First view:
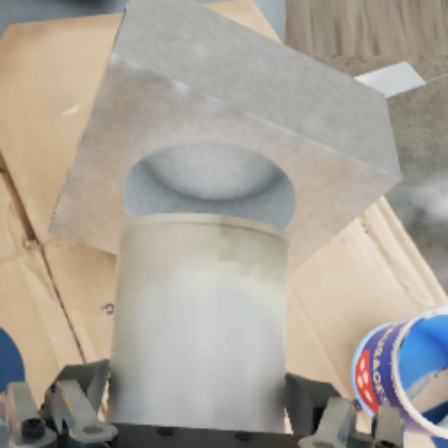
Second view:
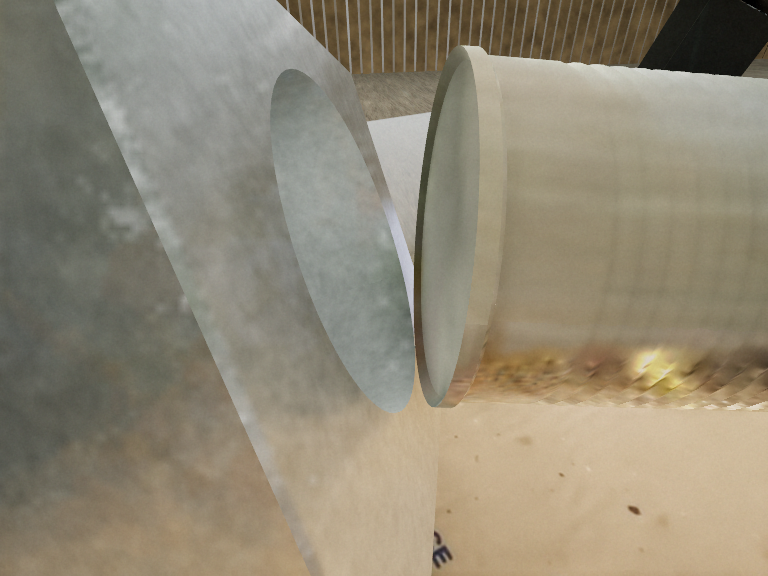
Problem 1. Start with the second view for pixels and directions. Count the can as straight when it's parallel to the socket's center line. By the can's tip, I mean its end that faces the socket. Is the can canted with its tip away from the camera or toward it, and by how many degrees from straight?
Tip toward the camera, 14°
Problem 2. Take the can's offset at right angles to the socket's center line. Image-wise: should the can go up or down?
Up
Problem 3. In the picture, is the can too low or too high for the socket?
It's too low in the picture.
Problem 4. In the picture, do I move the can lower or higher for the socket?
Move it higher in the picture.
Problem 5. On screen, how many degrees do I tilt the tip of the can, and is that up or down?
21°, down
